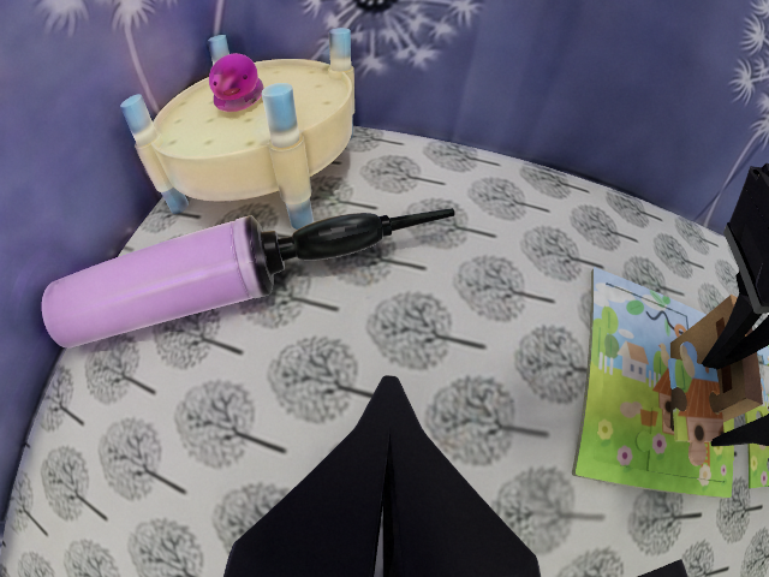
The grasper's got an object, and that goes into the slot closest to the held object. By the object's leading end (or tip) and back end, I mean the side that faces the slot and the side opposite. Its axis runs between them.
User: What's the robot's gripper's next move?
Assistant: Tilt the object's back end 5 degrees toward the top of the picture and 7 degrees away from the viewer, pivoting on its leading end. Shift the object 27 mm toward the top of the picture and 18 mm away from the viewer. Then push it straight in.
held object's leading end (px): (720, 403)
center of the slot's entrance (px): (724, 353)
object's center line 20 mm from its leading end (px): (699, 400)
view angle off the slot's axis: 45 degrees
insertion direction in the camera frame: [0.93, 0.32, -0.18]
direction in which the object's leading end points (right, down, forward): [0.97, 0.23, -0.07]
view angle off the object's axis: 37 degrees
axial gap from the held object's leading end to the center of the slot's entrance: 6 mm
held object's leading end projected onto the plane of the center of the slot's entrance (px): (726, 405)
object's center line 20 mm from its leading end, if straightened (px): (698, 396)
